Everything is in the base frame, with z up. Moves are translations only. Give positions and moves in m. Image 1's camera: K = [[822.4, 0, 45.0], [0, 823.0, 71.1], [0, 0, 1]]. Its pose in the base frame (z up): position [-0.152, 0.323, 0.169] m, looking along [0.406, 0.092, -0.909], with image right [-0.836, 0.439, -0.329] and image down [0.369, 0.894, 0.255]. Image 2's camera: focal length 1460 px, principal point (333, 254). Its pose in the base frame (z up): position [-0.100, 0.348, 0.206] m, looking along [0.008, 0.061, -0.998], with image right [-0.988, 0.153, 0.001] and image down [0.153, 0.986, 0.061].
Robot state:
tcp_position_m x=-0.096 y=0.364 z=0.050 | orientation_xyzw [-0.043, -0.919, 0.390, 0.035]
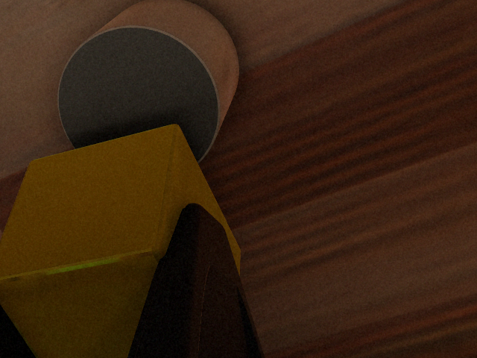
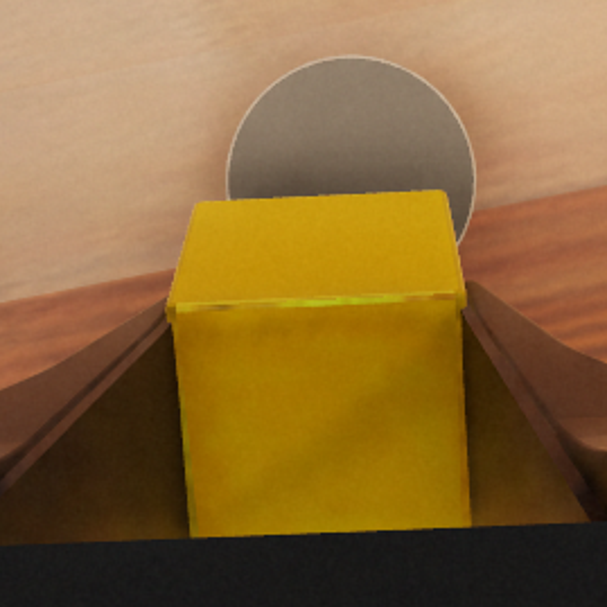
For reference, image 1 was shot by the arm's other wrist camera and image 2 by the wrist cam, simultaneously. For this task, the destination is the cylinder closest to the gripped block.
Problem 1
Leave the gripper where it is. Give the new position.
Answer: x=-0.096 y=0.364 z=0.050
